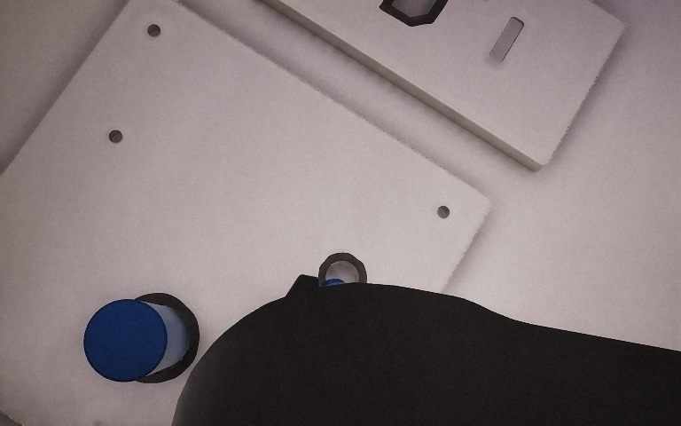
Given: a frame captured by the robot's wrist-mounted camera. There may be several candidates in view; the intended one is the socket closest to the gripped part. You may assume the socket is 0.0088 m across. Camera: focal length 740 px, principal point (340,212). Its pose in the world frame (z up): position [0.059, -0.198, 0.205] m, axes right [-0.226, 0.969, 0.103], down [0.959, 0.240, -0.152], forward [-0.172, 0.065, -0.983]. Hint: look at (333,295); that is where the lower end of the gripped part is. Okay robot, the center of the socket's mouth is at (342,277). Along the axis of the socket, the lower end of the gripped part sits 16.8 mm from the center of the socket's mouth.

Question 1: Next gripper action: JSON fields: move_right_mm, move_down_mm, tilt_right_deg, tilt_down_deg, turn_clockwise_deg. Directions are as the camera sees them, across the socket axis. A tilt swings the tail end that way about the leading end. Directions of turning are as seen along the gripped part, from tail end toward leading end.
{"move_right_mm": 3.9, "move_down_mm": -5.4, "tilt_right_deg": 2, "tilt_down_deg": -12, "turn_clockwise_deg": 0}

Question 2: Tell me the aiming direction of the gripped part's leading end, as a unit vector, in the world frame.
[-0.22, -0.02, -0.98]

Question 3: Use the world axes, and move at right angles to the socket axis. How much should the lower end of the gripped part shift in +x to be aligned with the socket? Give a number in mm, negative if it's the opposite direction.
-6.1

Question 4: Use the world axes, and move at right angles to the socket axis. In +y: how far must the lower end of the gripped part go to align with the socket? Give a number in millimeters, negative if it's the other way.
2.6

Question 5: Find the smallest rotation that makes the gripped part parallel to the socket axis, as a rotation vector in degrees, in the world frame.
[1, -13, 0]

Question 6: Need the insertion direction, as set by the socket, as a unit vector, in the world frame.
[0.00, 0.00, -1.00]

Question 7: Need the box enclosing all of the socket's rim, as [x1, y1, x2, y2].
[325, 260, 359, 294]

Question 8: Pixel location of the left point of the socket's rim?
(325,277)

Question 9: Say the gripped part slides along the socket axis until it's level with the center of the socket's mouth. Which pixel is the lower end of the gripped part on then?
(327,298)

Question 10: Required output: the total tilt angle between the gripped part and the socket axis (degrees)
13°
